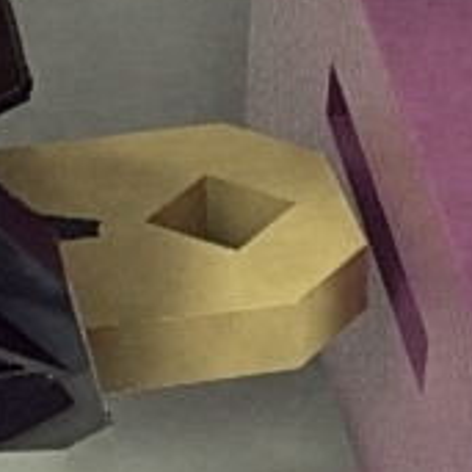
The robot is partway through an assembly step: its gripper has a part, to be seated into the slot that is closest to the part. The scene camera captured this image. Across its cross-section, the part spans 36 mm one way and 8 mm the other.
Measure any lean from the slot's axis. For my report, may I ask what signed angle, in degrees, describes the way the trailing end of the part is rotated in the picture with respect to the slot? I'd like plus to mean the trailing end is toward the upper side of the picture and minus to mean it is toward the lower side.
+3°
